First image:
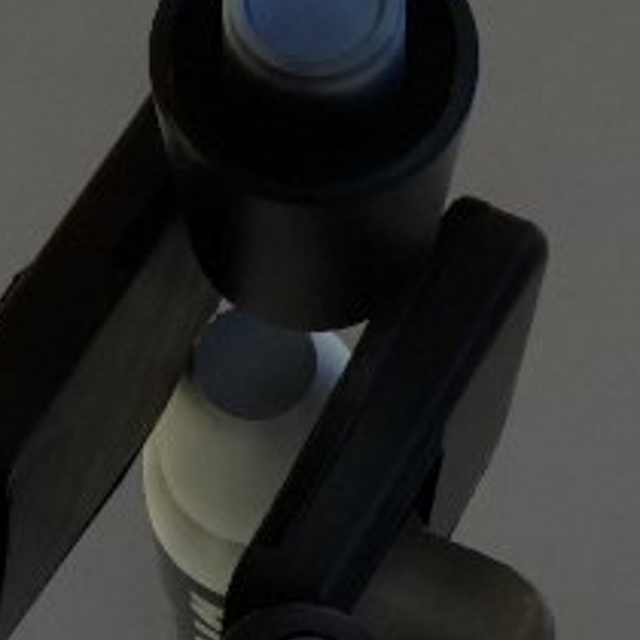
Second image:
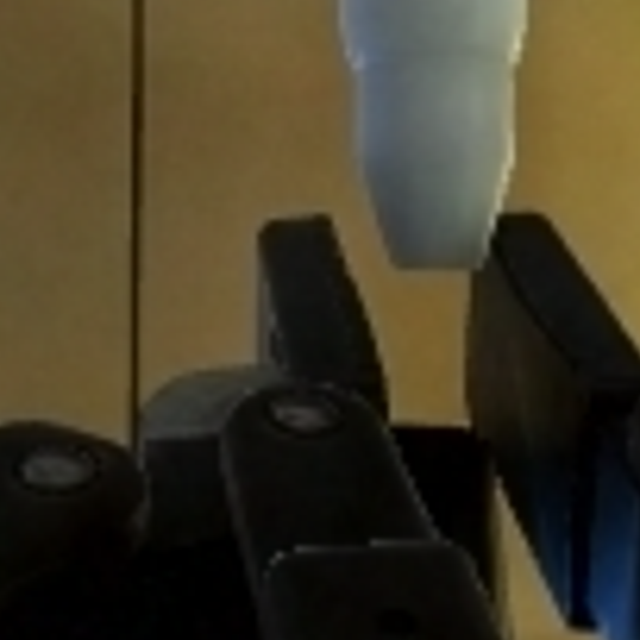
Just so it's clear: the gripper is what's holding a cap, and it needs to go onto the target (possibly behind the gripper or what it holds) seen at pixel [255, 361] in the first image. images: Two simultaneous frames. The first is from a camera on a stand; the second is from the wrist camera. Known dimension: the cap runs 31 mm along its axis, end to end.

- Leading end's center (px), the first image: [312, 222]
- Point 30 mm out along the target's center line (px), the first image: [240, 204]
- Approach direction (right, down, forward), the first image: [0.01, 0.26, 0.97]
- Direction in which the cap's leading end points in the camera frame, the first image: [-0.01, 0.34, 0.94]
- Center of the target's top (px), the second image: [437, 270]
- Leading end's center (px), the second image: [408, 434]
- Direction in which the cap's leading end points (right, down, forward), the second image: [-0.01, -1.00, 0.07]
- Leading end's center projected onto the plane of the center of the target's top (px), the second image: [406, 271]
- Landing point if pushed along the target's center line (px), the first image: [315, 301]
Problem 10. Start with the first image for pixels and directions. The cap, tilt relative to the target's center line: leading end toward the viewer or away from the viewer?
Toward
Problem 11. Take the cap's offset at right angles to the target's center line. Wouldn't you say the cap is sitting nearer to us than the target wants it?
No
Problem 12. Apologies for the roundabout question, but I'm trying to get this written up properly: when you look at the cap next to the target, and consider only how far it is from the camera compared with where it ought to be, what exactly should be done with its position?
Move it closer to the camera
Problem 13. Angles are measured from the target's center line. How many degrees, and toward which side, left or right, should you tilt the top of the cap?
1.5 degrees, left
